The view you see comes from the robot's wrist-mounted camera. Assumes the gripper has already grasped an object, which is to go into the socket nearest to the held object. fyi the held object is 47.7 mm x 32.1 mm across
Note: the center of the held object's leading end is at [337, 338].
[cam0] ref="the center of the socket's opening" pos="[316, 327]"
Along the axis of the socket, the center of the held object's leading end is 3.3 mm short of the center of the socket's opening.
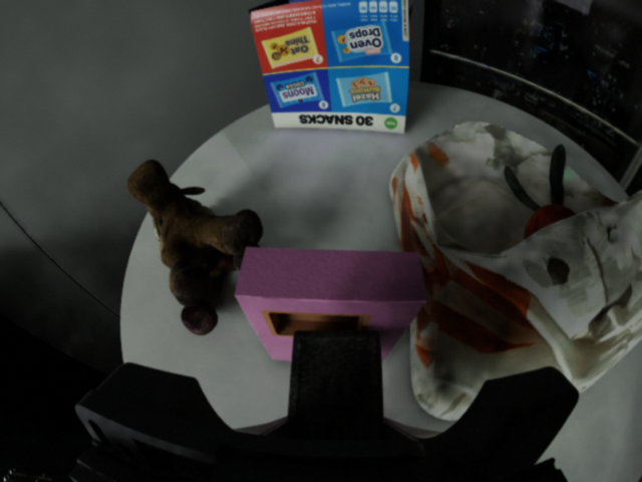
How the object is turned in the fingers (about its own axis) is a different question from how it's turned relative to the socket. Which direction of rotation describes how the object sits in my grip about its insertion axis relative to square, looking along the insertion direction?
Counterclockwise
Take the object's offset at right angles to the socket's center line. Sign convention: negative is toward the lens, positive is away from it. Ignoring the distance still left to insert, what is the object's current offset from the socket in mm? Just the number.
9.3
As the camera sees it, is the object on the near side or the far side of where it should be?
the far side
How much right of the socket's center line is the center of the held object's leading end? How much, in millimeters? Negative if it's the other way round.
+12.3
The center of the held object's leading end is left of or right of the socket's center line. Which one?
right
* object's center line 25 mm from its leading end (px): [336, 379]
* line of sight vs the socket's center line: 69°
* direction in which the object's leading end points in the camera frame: [0.03, -0.78, 0.62]
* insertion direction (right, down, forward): [0.04, -0.78, 0.63]
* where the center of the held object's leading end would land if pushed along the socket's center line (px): [337, 333]
